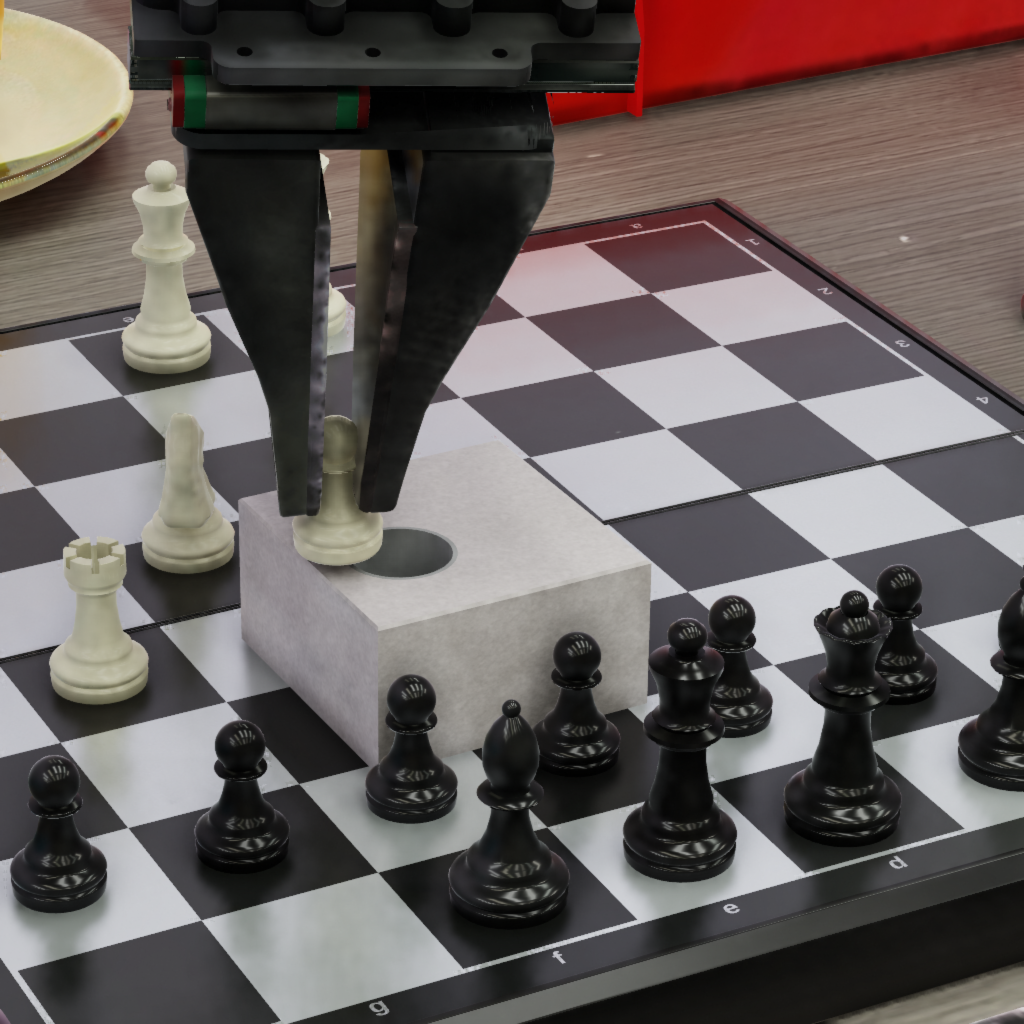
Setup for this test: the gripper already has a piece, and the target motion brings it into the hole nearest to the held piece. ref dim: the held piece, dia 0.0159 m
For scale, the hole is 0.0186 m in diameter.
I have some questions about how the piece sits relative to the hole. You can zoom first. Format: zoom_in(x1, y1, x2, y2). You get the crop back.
zoom_in(100, 330, 450, 680)
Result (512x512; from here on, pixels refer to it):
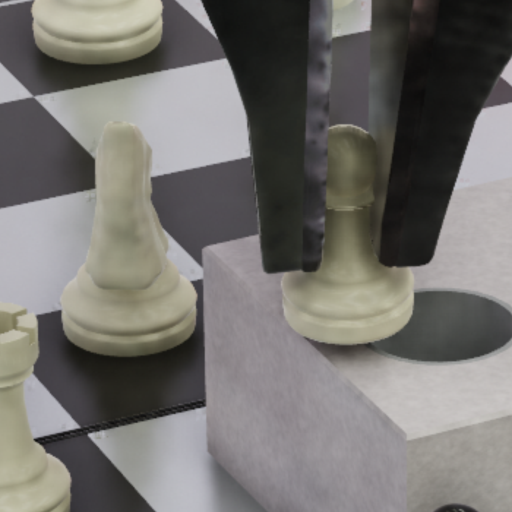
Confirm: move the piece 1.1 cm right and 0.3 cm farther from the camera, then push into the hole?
Yes. It's already straight, so go ahead.
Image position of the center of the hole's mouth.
(439, 325)
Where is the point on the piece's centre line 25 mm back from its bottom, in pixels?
(344, 128)
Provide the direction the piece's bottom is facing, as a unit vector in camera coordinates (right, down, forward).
[0.00, 0.88, 0.47]
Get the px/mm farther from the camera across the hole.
3.8
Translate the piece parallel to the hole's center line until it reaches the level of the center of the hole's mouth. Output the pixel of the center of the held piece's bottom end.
(348, 336)
